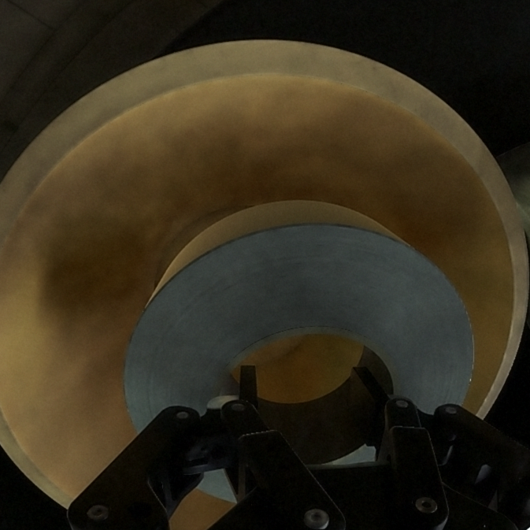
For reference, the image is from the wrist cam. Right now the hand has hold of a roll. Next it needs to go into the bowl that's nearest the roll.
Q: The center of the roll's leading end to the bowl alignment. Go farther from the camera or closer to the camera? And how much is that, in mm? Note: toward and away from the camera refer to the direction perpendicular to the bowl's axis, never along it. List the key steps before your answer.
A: Leading end at (295, 349), bowl at (269, 362)
Gap along the axis ≈ 13.4 mm
Pushed straight in, it lands at (290, 337)
Its miss has a component of 16.6 px closer to the camera
Scale that way ≈ 1.48 px/mm
Offset = 16.6 / 1.48 = 11.2 mm
Answer: Farther, 11.2 mm
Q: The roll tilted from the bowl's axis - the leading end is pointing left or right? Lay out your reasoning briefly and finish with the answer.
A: Leading end at (295, 349)
30 mm back along its center line: (302, 384)
If it were straight, that would be at (309, 382)
The difference has a component of 7.1 px left
At about 2.16 px/mm, that's 7.1 / 2.16 = 3.3 mm
Its back end leans asin(3.3 / 30) = 6° that way, so its leading end points right
Answer: Right
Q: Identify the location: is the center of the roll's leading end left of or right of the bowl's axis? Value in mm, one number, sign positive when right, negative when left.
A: 15.9
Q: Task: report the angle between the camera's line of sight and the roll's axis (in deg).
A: 33°
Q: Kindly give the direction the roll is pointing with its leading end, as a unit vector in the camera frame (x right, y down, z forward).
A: [-0.03, -0.52, 0.86]
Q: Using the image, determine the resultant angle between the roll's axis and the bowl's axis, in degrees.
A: 6°
